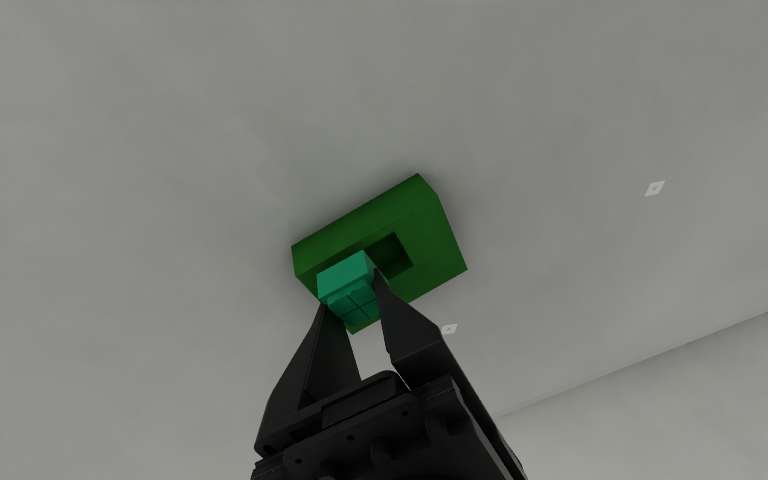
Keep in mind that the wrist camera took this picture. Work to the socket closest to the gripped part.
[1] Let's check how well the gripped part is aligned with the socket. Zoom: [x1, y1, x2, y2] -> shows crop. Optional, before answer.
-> [210, 120, 470, 380]
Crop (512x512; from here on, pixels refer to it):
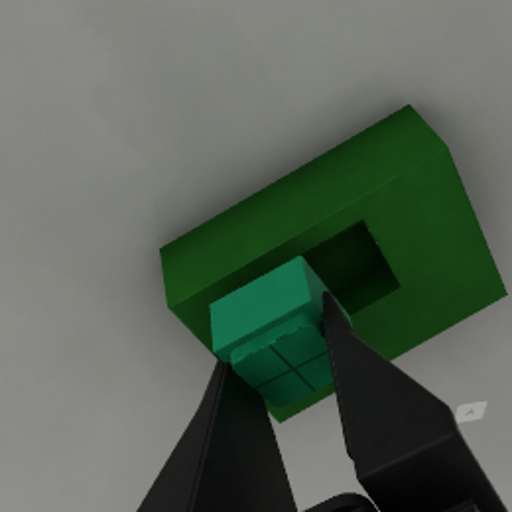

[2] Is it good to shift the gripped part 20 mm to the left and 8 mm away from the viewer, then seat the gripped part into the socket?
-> Not yet. That move goes the wrong way. Tilt the gripped part's rear end 6° to the right, pivoting on its leading end. Turn it 3° clockwise, as seen from its rear end. Shift the gripped part 20 mm to the right and 8 mm away from the viewer. Then slide it straight in.
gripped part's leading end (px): (281, 309)
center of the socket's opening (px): (337, 280)
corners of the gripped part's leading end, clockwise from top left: (209, 304), (300, 254), (349, 315), (265, 359)
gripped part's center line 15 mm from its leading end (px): (288, 345)
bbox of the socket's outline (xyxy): [267, 219, 401, 336]
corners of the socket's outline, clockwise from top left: (267, 273), (362, 219), (401, 286), (314, 336)
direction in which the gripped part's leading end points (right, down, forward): [-0.20, -0.61, 0.76]
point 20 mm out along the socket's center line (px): (356, 320)
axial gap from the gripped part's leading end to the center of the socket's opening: 11 mm
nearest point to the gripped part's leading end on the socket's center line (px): (347, 301)
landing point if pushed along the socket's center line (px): (274, 287)
